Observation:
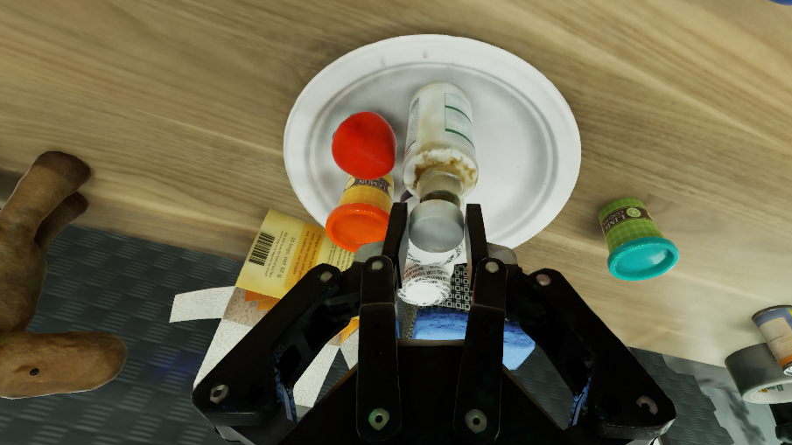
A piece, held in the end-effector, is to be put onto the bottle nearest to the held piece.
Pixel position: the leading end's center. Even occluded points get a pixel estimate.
[436, 218]
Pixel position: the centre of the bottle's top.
[440, 204]
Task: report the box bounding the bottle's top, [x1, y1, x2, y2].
[419, 189, 460, 218]
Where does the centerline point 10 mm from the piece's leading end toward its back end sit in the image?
[436, 234]
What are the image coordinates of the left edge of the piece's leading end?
[409, 218]
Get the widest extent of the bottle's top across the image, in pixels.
42 px
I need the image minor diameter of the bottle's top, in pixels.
28 px
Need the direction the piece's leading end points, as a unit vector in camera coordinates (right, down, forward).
[0.02, -0.69, 0.73]
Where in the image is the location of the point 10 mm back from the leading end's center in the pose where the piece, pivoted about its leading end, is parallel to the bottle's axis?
[436, 234]
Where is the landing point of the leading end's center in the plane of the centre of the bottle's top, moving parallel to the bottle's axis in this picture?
[437, 204]
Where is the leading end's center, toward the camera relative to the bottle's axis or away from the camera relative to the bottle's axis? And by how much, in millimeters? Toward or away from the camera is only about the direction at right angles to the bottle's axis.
toward, 0.4 mm
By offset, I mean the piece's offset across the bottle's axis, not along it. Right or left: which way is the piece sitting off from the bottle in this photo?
left
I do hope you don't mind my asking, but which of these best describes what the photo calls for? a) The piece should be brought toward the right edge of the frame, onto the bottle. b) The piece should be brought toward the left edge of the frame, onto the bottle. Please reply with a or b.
a
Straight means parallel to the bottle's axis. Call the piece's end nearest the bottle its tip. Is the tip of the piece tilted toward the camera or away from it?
away
